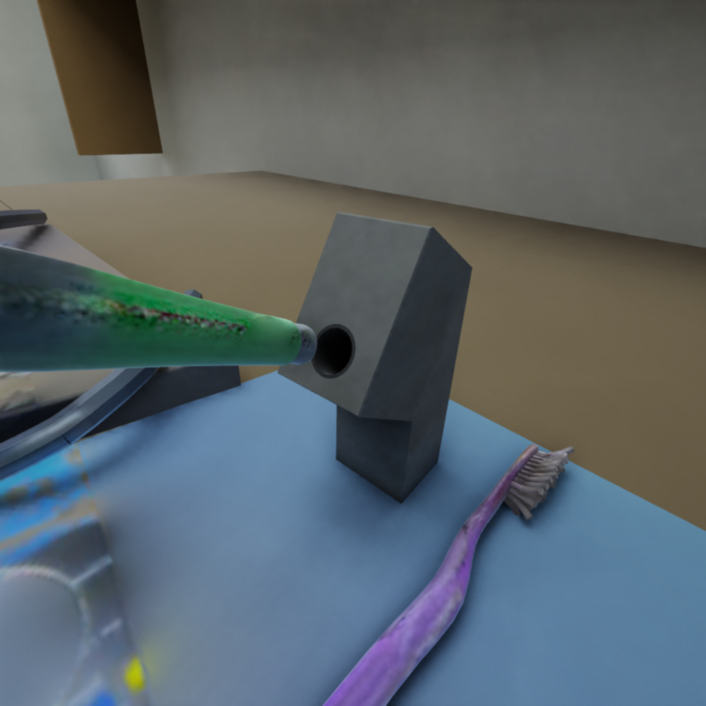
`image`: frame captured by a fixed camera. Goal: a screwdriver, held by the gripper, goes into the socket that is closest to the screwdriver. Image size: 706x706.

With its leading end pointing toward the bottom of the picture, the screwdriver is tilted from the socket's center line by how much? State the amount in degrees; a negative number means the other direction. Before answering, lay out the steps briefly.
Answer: Leading end at x=304, y=344
50 mm back along its center line: x=82, y=320
If it were straight, that would be at x=74, y=280
The difference has a component of 35.6 px toward the bottom of the picture
At about 7.17 px/mm, that's 35.6 / 7.17 = 5.0 mm
Its tail end leans asin(5.0 / 50) = 6° that way, so its leading end points toward the top of the picture
Answer: -6
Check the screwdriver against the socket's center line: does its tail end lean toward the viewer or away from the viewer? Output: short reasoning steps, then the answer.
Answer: If it were straight, the screwdriver would be seen about 43° from end-on
It's seen about 37° from end-on
Its tail end leans 43 - 37 = 6° toward the viewer, so its leading end points away from the viewer
Answer: toward
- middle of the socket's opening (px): x=332, y=351
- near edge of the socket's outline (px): x=351, y=356
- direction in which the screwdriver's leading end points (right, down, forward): [0.50, 0.05, 0.86]
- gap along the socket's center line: 11.4 mm
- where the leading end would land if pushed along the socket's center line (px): x=332, y=352
